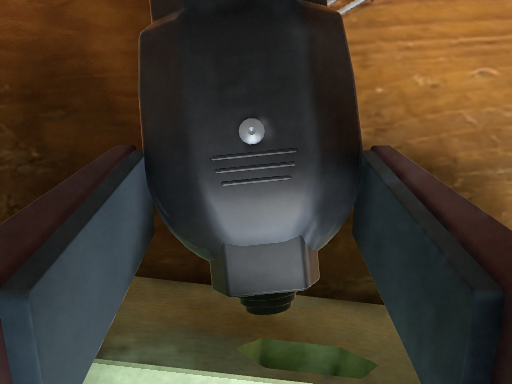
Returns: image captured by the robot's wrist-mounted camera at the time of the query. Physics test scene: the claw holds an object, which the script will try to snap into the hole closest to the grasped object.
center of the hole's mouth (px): (306, 356)
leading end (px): (268, 308)
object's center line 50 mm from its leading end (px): (244, 68)
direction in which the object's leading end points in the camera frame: [0.10, 0.99, 0.05]
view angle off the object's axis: 74°
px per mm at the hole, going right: 5.4
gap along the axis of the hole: 6 mm
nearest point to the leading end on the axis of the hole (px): (310, 324)
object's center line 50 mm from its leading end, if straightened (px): (295, 74)
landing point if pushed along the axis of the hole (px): (265, 337)
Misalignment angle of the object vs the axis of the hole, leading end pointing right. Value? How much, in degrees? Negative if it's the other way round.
12
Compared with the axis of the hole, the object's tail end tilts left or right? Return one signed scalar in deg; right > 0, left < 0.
-12
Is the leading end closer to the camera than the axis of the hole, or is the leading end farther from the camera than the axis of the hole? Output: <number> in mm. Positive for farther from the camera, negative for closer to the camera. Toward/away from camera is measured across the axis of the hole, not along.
10
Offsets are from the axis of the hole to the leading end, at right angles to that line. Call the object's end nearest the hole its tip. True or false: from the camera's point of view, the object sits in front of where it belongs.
False
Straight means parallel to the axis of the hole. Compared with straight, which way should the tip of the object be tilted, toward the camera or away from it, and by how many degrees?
Toward the camera, 7°
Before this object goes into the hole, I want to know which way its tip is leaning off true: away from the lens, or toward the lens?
Away from the lens
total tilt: 14°
